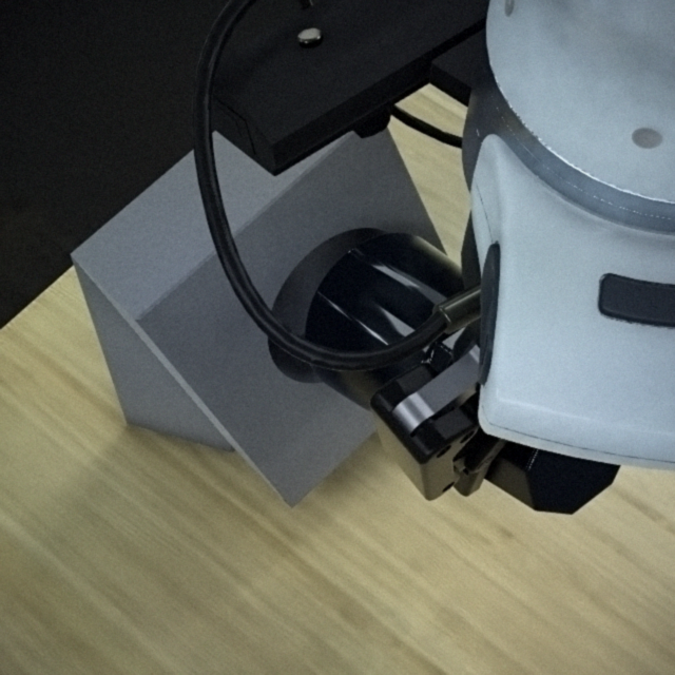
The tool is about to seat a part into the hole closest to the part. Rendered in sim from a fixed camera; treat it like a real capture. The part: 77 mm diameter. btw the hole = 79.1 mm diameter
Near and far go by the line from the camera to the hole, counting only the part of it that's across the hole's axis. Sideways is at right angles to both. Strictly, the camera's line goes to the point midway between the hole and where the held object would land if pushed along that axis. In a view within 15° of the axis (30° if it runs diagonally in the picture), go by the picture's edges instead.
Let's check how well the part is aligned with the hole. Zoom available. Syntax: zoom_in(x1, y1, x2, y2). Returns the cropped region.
zoom_in(230, 130, 510, 410)
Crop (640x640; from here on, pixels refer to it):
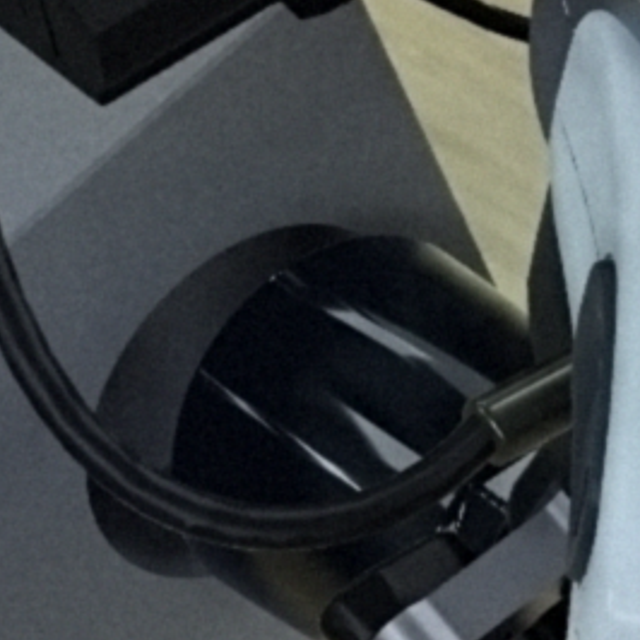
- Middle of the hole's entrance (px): (254, 406)
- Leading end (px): (337, 420)
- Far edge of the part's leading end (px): (444, 506)
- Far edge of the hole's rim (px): (353, 483)
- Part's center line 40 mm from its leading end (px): (462, 505)
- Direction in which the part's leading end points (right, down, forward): [-0.55, -0.40, 0.73]
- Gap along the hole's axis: 16.6 mm
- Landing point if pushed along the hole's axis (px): (286, 380)
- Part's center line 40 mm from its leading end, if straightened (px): (468, 524)

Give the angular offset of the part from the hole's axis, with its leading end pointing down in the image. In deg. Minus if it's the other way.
3

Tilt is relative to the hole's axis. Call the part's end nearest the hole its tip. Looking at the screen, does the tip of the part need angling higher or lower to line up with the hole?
Higher

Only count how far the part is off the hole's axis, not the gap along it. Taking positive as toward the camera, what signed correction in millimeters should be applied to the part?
+2.8 mm

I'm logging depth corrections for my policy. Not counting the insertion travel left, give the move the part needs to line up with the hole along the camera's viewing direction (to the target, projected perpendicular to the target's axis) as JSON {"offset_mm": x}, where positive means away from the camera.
{"offset_mm": -2.8}

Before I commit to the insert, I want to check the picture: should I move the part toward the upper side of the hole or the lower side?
Move it toward the lower side in the picture.

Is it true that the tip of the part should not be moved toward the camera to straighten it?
No
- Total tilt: 7°
